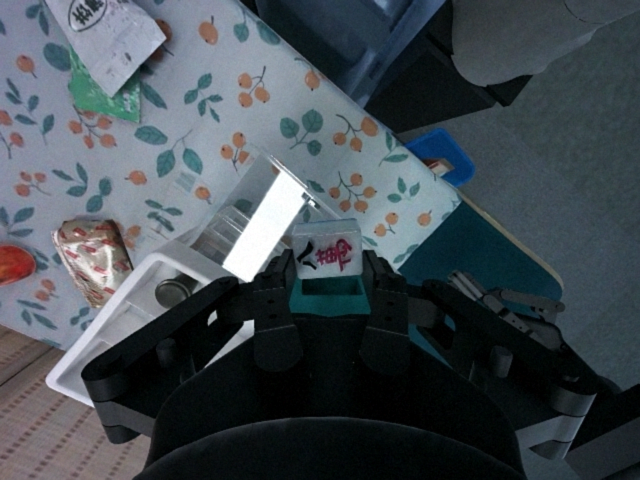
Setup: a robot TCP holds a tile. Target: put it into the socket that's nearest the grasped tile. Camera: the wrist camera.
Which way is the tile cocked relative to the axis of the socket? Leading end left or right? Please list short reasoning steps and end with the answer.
Leading end at (330, 269)
30 mm back along its center line: (325, 230)
If it were straight, that would be at (332, 228)
The difference has a component of 6.0 px left
At about 1.53 px/mm, that's 6.0 / 1.53 = 3.9 mm
Its back end leans asin(3.9 / 30) = 7° that way, so its leading end points right
=> right
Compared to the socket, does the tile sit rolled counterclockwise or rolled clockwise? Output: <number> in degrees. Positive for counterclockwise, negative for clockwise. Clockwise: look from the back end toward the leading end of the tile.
-4
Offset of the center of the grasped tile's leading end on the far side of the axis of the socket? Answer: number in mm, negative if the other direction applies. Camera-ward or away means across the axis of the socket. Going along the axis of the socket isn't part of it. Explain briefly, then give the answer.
Leading end at (330, 269), socket at (331, 286)
Gap along the axis ≈ 25.7 mm
Pushed straight in, it lands at (328, 301)
Its miss has a component of 14.8 px closer to the camera
Scale that way ≈ 0.7 px/mm
Offset = 14.8 / 0.7 = 21.1 mm
=> -21.1
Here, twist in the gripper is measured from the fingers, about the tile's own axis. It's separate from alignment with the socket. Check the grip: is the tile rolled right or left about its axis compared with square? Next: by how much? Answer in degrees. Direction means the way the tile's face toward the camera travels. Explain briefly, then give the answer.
Across its leading end, its midline runs from (300, 272) to (360, 267)
Square in the fingers, that would run from (300, 272) to (360, 267)
So it's rolled about 0°
=> 0°
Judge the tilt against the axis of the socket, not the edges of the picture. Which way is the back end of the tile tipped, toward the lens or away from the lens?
Toward the lens
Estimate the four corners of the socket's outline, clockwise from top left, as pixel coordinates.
(302, 278), (357, 278), (363, 295), (301, 295)
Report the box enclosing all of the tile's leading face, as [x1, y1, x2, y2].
[298, 259, 362, 280]
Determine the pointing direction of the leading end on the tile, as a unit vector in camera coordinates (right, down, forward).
[0.11, 0.91, 0.40]
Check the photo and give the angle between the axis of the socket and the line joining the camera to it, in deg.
60
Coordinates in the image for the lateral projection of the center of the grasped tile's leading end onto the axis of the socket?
(332, 257)
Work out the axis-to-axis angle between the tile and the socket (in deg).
9
